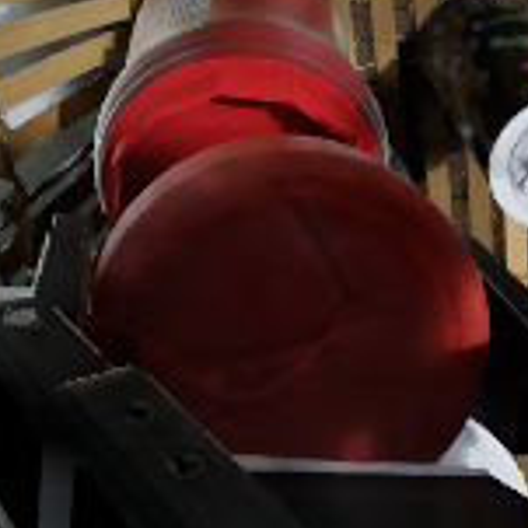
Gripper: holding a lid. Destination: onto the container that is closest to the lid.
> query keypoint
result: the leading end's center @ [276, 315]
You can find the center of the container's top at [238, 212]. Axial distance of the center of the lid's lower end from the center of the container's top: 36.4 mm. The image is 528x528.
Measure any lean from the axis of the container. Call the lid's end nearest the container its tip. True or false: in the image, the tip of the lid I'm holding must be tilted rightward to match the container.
True
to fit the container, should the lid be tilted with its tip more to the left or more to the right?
right
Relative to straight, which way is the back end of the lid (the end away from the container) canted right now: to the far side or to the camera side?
Camera side
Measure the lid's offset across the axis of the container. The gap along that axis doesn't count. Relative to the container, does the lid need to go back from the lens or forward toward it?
Back from the lens, 2 mm.
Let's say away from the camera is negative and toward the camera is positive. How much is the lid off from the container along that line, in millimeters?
+2 mm
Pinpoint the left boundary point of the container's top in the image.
[106, 214]
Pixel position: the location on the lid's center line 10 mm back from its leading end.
[287, 342]
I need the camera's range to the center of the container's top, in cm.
18.3 cm
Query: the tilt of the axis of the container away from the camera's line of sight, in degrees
32.0°
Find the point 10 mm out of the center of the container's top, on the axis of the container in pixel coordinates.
[238, 238]
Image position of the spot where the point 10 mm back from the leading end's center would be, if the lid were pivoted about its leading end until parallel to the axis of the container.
[279, 355]
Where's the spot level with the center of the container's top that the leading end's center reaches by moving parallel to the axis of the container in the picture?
[268, 205]
